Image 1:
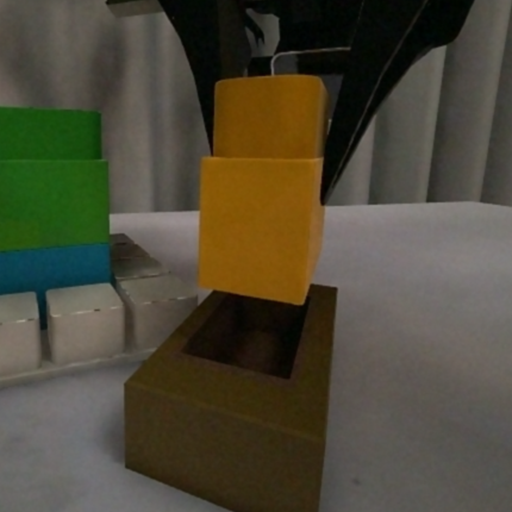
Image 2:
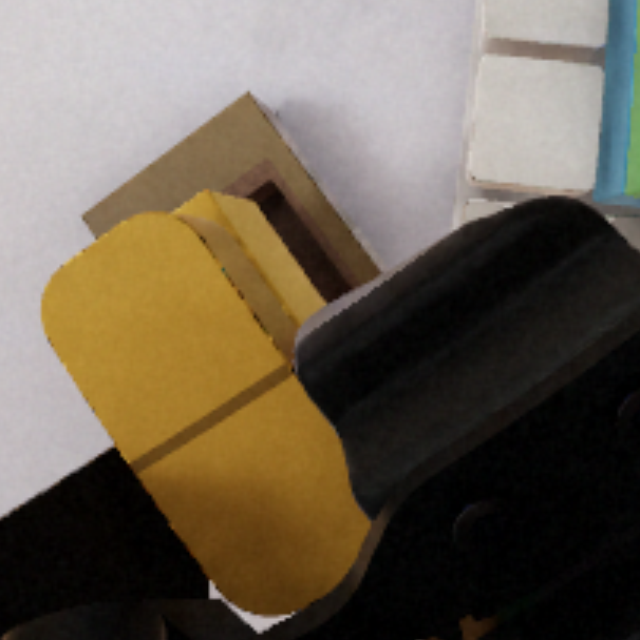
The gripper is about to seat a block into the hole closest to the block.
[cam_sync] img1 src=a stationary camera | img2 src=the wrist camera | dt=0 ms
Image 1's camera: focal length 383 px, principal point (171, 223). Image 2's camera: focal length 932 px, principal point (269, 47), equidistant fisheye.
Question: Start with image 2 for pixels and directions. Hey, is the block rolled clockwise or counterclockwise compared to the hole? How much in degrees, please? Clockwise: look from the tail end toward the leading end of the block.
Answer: Clockwise, 1 degree
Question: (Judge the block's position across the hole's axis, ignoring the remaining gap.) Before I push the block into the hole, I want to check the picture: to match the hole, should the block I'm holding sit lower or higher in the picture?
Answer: higher
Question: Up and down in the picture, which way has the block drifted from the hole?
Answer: Down
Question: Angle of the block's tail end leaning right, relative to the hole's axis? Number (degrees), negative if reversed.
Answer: 0
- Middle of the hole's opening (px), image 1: (255, 319)
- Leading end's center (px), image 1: (269, 265)
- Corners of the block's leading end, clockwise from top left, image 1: (196, 287), (248, 241), (321, 249), (303, 306)
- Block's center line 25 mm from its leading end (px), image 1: (273, 193)
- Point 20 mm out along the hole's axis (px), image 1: (259, 265)
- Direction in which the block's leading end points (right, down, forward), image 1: [-0.01, 0.98, 0.20]
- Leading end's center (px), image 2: (280, 368)
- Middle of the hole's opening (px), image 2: (298, 337)
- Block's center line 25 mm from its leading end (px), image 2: (255, 387)
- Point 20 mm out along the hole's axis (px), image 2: (282, 347)
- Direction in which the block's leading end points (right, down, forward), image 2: [0.18, 0.21, 0.96]
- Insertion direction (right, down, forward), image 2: [0.18, 0.20, 0.96]
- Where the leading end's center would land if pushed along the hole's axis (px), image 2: (296, 356)
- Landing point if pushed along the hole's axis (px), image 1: (265, 317)
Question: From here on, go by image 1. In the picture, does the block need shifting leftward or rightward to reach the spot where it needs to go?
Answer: It needs shifting leftward.
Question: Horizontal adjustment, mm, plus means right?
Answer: -3.3 mm
